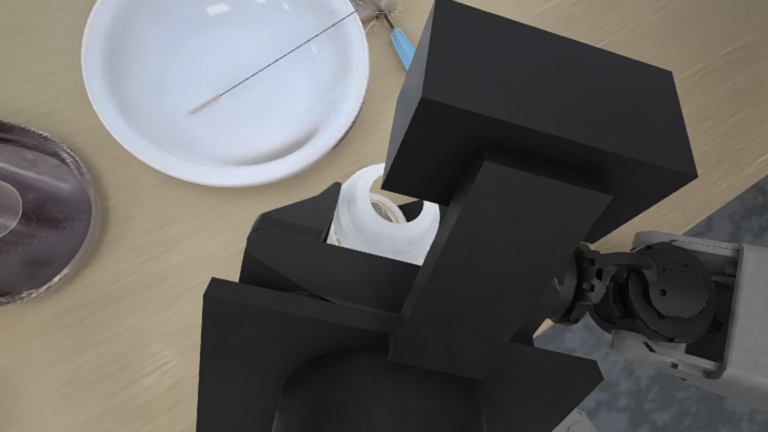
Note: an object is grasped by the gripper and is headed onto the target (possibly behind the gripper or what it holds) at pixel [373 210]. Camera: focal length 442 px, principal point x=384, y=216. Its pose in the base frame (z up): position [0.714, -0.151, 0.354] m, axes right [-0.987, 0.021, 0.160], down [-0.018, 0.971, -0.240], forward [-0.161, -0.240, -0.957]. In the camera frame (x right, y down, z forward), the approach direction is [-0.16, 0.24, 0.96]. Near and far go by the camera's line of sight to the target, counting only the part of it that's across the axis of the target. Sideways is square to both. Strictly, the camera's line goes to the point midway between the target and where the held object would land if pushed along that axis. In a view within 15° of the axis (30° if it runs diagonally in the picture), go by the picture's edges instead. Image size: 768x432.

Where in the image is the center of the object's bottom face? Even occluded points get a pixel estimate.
x=385, y=217
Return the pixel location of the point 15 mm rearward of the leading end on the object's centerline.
x=392, y=205
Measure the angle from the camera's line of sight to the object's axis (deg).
27
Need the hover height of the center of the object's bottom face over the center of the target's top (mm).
5.4
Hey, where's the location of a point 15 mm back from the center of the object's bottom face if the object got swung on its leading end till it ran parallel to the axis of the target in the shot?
x=390, y=210
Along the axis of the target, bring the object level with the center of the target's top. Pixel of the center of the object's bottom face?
x=383, y=220
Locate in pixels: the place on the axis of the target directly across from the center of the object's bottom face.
x=374, y=208
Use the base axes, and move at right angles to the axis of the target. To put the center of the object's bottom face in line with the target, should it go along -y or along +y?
-y
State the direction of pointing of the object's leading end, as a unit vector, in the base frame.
[0.07, 0.16, -0.98]
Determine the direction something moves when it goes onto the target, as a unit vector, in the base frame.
[0.00, 0.00, -1.00]
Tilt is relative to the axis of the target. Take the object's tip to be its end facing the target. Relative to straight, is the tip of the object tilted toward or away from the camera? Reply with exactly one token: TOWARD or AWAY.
TOWARD
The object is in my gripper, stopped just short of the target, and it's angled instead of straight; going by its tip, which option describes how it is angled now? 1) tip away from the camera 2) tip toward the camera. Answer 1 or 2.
2
